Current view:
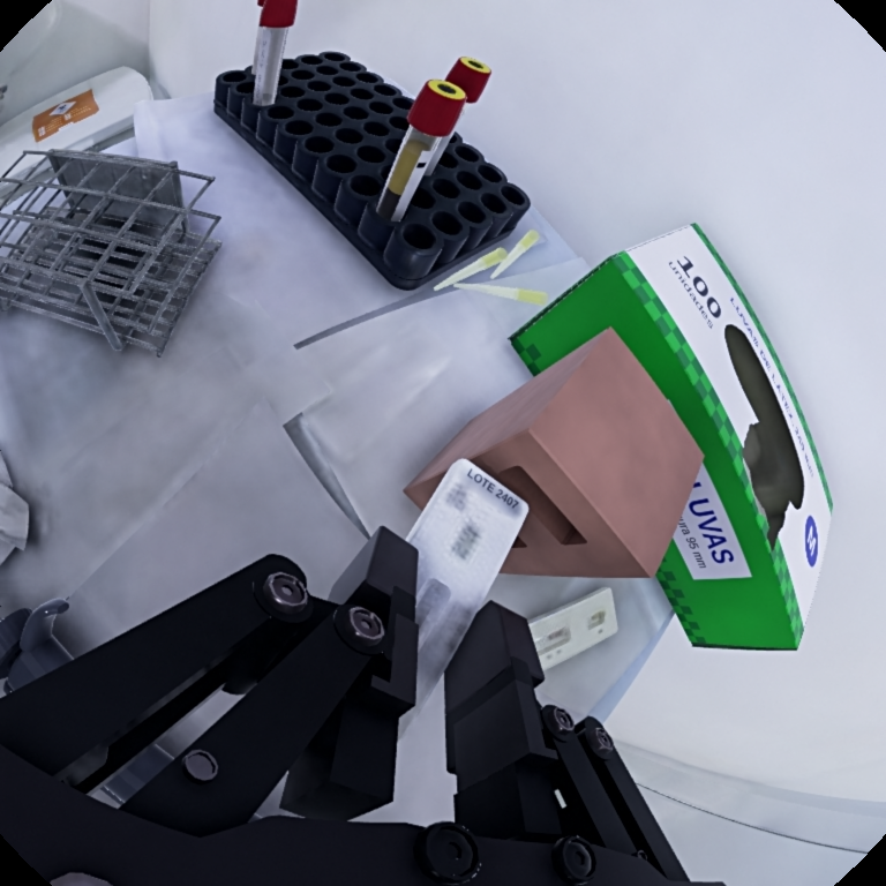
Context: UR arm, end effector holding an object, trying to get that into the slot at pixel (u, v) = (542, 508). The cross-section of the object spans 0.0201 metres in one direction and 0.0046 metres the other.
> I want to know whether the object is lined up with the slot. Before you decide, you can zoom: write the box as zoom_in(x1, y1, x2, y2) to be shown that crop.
zoom_in(330, 270, 680, 620)
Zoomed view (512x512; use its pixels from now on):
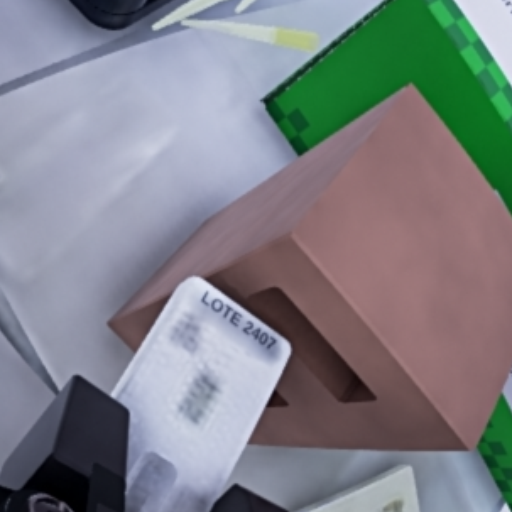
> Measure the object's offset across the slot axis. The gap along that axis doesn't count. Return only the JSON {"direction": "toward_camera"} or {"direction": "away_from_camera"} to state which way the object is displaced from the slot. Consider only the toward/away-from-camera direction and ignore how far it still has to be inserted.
{"direction": "toward_camera"}
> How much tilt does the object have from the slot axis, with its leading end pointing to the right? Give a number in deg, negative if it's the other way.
-10
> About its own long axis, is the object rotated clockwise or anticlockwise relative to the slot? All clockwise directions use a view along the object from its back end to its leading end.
Anticlockwise
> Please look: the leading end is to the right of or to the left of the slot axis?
Left
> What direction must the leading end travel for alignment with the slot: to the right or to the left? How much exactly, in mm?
Right, 12.5 mm
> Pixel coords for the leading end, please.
[239, 312]
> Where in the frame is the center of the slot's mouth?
[311, 349]
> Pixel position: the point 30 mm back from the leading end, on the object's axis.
[143, 483]
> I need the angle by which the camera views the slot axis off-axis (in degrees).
62°
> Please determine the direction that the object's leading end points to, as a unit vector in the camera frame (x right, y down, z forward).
[0.48, -0.74, 0.46]
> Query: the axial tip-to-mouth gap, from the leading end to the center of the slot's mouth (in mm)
3.5 mm
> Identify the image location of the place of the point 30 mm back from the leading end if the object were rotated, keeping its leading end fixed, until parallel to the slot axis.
[111, 461]
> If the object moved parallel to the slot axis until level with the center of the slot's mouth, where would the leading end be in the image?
[251, 297]
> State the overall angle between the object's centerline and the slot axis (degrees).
10°
